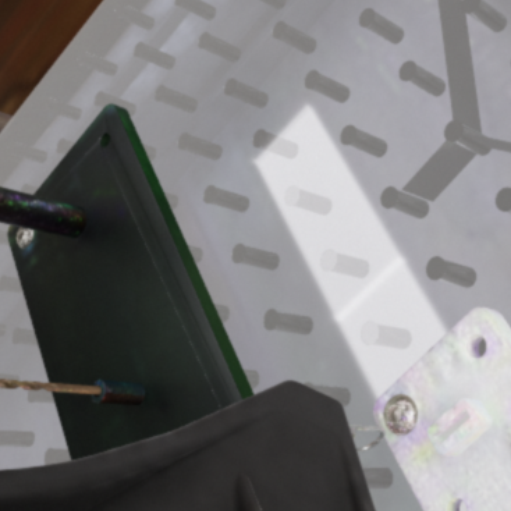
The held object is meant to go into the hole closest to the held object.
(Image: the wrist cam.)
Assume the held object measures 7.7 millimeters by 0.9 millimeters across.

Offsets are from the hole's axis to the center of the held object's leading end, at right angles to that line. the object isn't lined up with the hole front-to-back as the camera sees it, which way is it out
forward, toward the camera

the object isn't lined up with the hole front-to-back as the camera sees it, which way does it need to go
back, away from the camera

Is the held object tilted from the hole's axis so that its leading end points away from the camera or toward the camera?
Toward

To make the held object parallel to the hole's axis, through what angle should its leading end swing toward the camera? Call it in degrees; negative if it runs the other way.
-6

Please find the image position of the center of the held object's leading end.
(380, 440)

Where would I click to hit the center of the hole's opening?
(451, 426)

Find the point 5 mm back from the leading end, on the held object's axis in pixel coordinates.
(362, 439)

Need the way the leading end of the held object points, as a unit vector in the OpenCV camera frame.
[0.68, 0.26, 0.68]

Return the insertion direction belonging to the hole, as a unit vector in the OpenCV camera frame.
[0.61, 0.27, 0.75]

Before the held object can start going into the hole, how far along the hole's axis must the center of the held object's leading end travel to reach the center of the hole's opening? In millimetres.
28.5 mm

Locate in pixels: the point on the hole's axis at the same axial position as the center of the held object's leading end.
(371, 422)

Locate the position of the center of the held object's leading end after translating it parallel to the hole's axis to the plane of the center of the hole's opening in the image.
(460, 442)
